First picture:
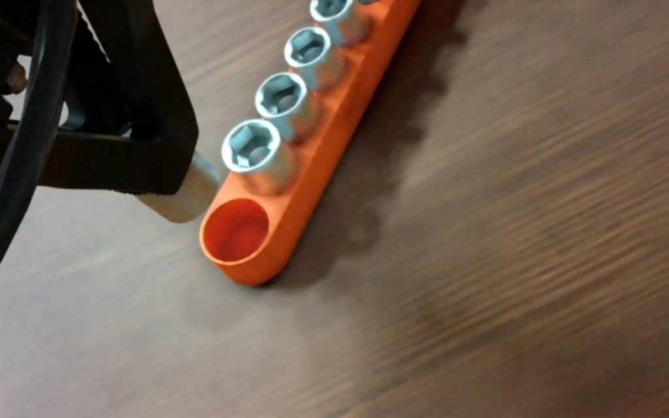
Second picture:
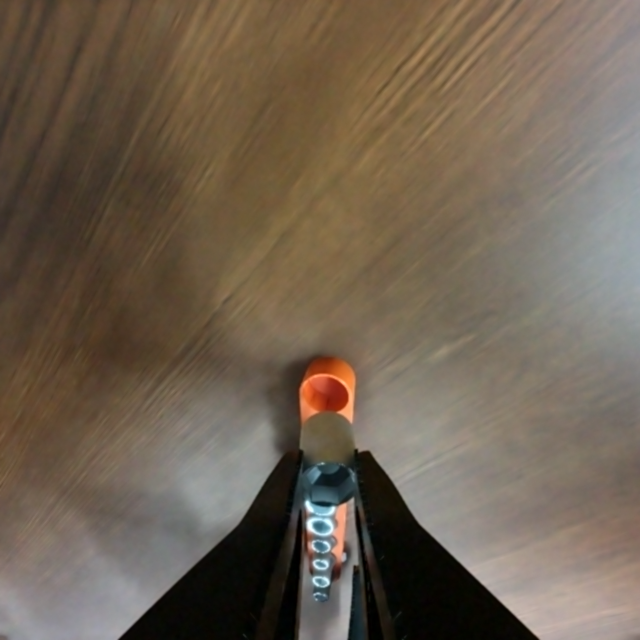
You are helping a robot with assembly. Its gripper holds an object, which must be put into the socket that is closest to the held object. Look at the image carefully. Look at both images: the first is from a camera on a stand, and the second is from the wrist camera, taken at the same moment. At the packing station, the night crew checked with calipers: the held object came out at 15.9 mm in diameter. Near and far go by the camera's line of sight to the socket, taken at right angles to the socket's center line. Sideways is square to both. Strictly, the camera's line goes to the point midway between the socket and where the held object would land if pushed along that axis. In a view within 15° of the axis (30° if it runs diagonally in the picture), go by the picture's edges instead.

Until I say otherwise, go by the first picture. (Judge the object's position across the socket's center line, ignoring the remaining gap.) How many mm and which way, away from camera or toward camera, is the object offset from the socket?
2.9 mm away from the camera.
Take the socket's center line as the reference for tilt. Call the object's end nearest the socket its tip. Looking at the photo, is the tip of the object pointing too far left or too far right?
It's pointing too far right.
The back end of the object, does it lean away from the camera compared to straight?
Yes
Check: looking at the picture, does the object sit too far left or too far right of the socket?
Too far left
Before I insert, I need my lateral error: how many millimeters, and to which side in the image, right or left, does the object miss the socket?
1.9 mm, left
